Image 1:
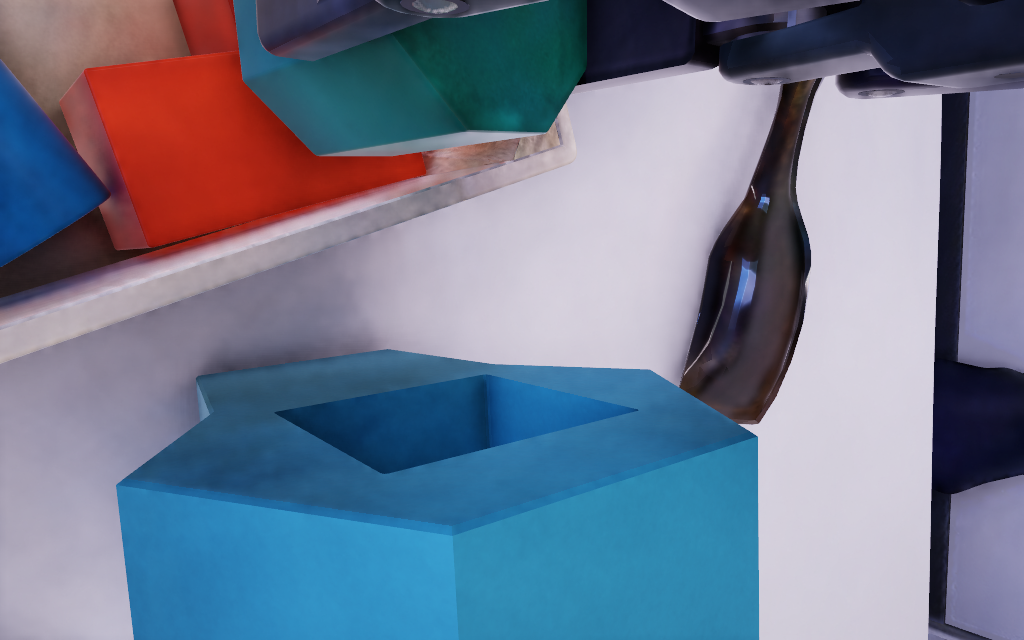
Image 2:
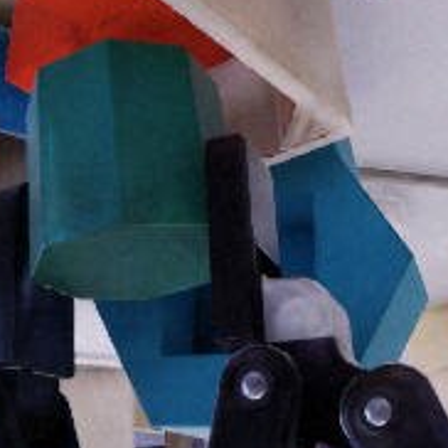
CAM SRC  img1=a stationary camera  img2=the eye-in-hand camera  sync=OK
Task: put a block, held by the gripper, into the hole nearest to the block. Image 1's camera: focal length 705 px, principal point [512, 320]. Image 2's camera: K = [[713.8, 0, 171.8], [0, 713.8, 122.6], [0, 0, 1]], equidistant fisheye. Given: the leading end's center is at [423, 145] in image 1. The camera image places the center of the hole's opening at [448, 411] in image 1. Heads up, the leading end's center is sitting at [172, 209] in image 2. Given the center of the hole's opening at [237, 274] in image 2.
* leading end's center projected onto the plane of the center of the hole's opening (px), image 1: [439, 408]
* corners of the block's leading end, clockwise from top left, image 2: [127, 147], [198, 121], [225, 279], [144, 301]
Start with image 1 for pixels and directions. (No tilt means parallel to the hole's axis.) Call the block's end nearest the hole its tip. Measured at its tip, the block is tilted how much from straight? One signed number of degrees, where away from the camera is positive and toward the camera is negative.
+3°
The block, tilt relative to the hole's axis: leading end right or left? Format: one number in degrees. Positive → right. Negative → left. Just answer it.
1
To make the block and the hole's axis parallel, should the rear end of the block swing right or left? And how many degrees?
1° right
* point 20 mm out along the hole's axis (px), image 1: [441, 288]
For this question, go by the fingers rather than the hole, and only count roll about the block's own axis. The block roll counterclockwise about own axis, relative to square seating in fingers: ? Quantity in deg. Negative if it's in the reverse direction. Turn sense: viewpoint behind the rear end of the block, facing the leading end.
6
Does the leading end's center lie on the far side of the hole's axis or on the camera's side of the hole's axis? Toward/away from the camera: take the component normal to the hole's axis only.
far side
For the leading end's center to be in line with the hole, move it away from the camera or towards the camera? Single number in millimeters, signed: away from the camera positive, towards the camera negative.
-2.2
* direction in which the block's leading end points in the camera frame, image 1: [0.06, 0.98, 0.17]
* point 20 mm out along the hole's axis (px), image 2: [210, 251]
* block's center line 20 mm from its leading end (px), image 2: [127, 176]
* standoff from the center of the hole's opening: 42.6 mm
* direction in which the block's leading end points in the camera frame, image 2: [0.45, 0.43, 0.78]
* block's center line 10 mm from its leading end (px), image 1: [417, 80]
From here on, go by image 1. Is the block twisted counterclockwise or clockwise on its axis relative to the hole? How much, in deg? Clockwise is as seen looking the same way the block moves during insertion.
10° counterclockwise
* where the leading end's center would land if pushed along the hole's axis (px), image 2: [236, 265]
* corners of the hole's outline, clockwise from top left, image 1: [272, 412], [486, 374], [640, 410], [383, 474]
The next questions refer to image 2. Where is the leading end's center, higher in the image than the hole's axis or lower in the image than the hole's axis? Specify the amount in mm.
2.6 mm higher
